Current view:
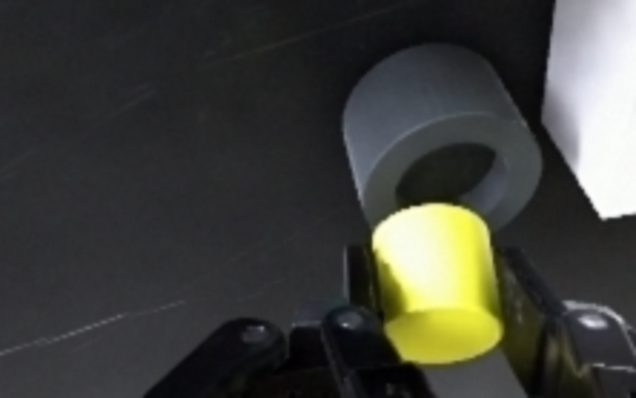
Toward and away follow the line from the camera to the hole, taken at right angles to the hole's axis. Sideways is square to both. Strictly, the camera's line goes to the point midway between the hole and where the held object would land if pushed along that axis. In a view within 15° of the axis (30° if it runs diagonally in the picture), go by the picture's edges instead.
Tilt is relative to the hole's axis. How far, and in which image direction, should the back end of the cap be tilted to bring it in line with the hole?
10.3° to the right
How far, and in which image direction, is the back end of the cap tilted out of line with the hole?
10.3° to the left
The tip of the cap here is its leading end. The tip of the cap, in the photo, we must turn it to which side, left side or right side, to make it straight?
left
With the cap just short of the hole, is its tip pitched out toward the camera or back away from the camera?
Out toward the camera
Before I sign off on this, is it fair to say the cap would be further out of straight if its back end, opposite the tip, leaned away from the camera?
Yes
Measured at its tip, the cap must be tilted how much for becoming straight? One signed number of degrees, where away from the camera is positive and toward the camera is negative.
+4.5°
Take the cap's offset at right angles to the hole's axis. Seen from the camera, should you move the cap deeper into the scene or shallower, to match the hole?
Shallower
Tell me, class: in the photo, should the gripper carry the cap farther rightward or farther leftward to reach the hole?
It should carry it farther rightward.
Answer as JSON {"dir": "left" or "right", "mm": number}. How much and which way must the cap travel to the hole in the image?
{"dir": "right", "mm": 10}
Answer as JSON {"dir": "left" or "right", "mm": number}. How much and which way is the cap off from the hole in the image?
{"dir": "left", "mm": 10}
